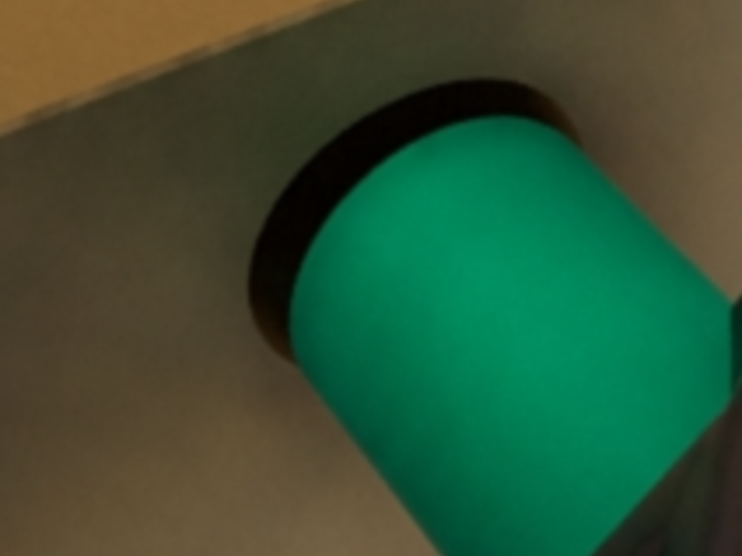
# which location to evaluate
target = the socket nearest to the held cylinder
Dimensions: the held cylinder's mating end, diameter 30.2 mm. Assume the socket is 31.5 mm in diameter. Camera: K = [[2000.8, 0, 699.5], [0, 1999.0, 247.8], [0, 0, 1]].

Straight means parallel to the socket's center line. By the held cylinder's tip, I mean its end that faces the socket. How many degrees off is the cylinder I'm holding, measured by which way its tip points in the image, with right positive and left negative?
-4.0°

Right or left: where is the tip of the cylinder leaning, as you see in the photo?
left

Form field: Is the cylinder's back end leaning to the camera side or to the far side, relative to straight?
The back end leans 1.7° to the camera side.

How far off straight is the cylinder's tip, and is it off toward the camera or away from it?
1.7°, away from the camera

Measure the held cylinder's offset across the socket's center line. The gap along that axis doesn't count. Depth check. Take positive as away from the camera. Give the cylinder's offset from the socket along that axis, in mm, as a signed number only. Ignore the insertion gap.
+2
